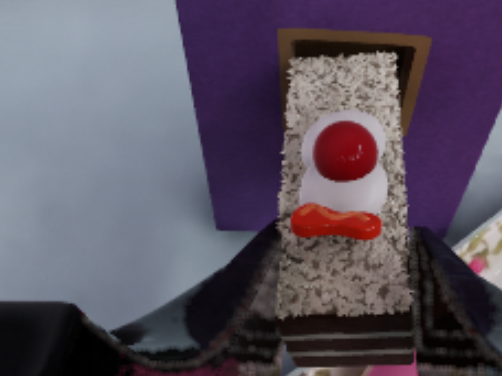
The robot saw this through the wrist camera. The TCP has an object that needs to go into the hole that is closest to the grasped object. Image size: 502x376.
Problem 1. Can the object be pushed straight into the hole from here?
Not yet. Turn the object 10° clockwise, as seen from its rear end. Then push it straight in.
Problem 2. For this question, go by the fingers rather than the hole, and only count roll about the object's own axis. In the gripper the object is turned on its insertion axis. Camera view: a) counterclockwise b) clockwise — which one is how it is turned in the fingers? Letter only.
a
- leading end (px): x=347, y=91
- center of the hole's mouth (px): x=348, y=87
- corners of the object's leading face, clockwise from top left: x=287, y=55, x=396, y=47, x=399, y=123, x=304, y=129
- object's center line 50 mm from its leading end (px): x=347, y=248
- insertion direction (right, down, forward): [0.01, -0.79, 0.61]
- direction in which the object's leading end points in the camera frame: [0.01, -0.78, 0.62]
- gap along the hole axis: 0.1 cm
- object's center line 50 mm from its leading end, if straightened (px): x=348, y=250
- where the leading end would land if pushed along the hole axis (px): x=347, y=87
